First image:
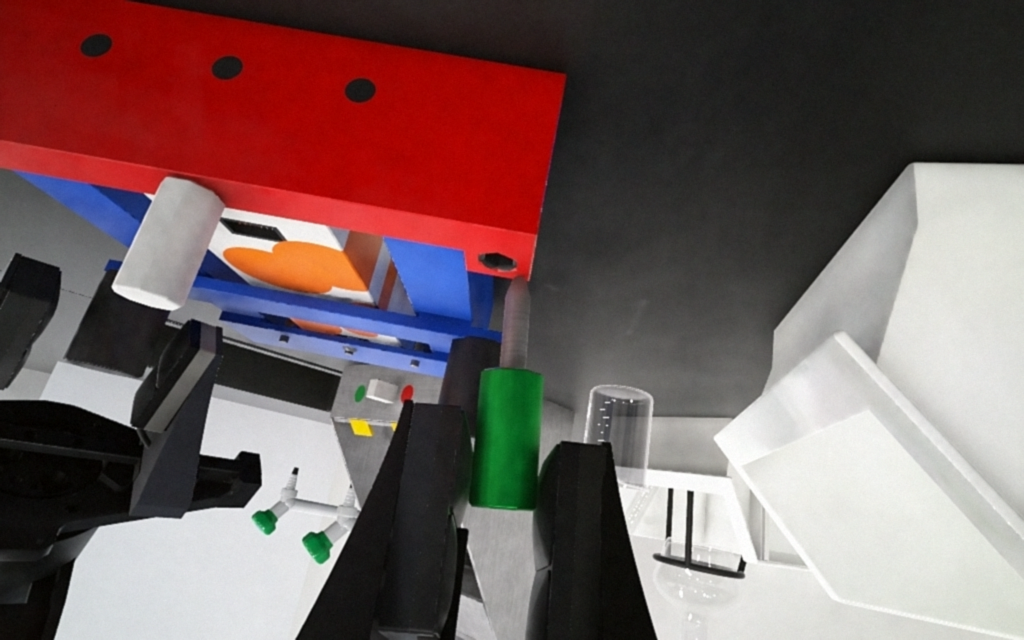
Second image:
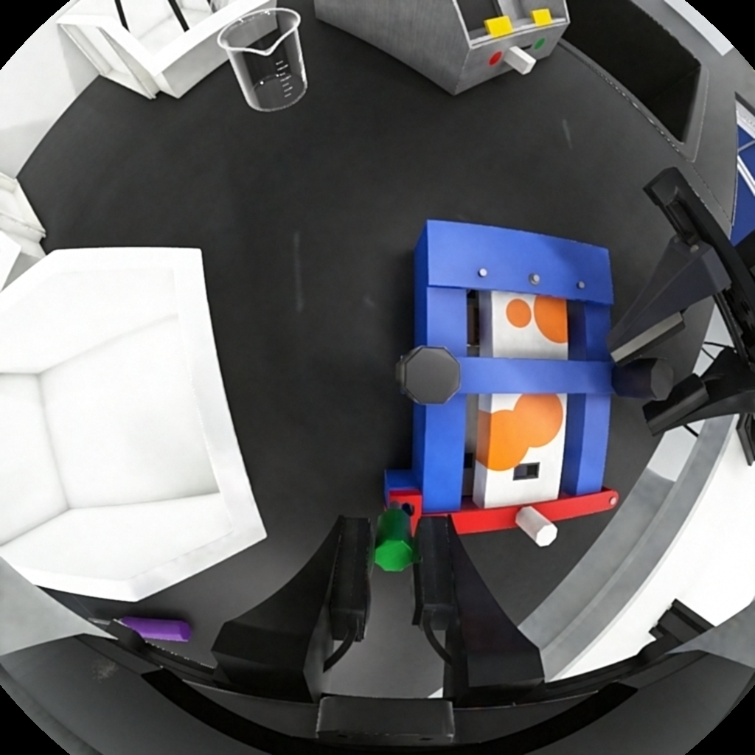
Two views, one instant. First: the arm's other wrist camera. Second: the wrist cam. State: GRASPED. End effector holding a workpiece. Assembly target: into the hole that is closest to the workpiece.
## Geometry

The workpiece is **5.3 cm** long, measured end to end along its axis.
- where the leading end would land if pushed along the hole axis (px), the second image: (395, 501)
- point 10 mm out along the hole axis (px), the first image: (489, 301)
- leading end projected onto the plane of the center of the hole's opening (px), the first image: (519, 275)
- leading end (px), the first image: (519, 277)
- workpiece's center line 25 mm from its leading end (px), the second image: (394, 523)
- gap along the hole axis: 0.0006 m
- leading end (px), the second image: (395, 502)
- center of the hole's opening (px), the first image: (497, 262)
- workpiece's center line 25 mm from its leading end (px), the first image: (511, 378)
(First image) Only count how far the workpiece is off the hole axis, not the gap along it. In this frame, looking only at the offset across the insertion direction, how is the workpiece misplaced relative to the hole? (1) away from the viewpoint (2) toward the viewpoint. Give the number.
1
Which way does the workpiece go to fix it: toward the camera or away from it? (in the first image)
Toward the camera, 4.7 mm.
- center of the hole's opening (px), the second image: (405, 510)
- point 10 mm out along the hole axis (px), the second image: (408, 518)
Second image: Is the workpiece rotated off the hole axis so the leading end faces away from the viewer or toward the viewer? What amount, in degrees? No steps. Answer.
away, 2°
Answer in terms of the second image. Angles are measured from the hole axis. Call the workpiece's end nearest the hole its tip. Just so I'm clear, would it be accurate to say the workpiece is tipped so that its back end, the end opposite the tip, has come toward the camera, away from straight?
Yes
